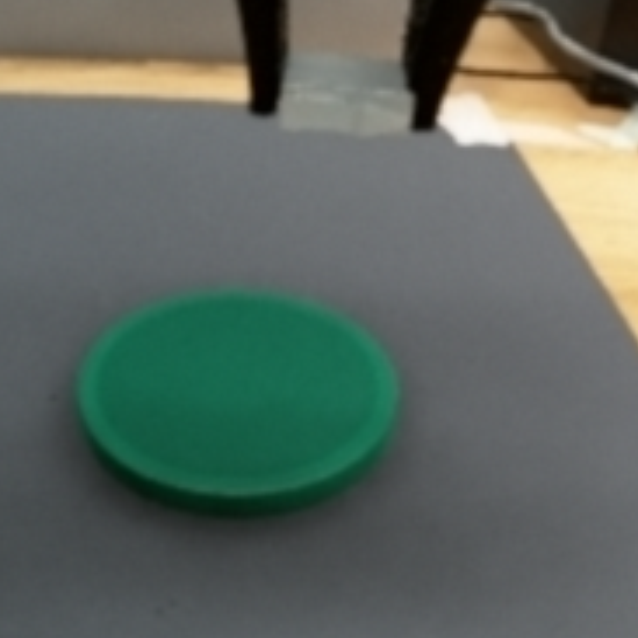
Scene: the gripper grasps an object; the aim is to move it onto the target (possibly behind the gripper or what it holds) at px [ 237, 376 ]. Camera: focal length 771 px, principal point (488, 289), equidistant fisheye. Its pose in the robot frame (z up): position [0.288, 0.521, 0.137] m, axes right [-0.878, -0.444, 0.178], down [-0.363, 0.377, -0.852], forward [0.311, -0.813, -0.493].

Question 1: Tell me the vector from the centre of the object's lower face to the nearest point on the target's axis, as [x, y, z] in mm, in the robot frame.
[20.5, 9.0, 0.0]
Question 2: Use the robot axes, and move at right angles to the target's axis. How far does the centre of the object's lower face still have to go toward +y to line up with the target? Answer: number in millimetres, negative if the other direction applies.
9.0
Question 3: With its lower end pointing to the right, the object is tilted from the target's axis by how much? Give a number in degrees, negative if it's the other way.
0
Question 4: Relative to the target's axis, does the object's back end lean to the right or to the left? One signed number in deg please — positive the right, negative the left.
0
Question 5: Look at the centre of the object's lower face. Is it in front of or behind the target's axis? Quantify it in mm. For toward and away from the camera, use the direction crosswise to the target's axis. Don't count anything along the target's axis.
5.9 mm in front
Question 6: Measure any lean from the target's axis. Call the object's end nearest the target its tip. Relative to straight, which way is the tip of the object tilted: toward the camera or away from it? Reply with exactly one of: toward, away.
away
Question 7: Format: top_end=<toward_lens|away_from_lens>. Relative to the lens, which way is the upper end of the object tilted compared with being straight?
top_end=toward_lens
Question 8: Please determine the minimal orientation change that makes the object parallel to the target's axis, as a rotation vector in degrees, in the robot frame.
[3, 2, 0]
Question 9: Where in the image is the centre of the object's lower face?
(343, 111)
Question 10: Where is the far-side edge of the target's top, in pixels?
(246, 290)
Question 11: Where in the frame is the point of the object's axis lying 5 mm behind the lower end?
(345, 89)
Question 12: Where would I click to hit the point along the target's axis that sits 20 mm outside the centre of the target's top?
(236, 312)
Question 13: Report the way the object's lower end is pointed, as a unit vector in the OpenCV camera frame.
[-0.19, 0.82, 0.54]
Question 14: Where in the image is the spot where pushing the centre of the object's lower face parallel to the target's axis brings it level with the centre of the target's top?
(318, 392)
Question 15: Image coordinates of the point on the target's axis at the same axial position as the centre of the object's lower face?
(244, 96)
